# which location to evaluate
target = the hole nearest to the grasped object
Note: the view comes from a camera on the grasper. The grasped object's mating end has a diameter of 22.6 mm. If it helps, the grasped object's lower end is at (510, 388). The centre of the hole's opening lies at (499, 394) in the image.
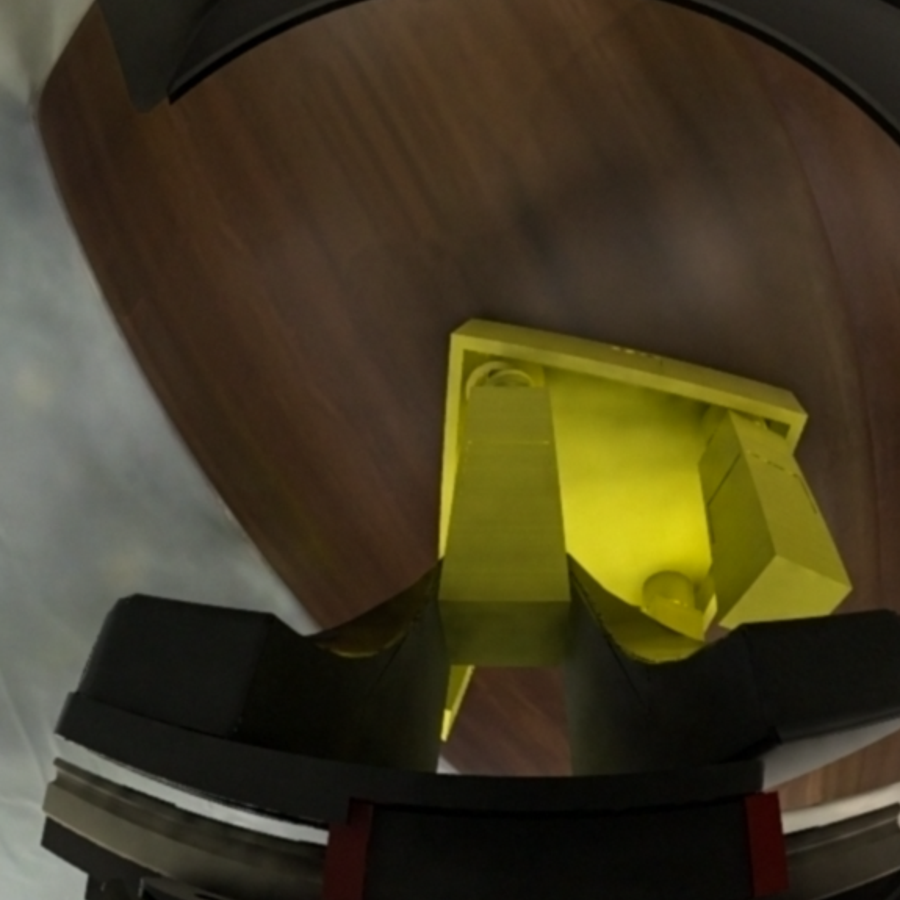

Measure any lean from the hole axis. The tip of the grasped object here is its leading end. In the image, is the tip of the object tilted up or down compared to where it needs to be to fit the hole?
up
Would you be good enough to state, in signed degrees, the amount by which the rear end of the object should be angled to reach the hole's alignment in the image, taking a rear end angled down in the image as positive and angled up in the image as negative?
-7°
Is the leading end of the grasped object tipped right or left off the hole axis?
left
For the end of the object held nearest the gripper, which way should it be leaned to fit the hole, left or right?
left
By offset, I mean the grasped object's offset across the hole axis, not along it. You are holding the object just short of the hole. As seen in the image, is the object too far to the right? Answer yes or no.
Yes
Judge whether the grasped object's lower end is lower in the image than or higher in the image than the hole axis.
higher
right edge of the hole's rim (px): (526, 397)
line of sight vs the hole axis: 26 degrees
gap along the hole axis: 5.6 mm
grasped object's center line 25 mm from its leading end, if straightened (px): (495, 410)
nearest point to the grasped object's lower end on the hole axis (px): (496, 399)
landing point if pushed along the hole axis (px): (513, 384)
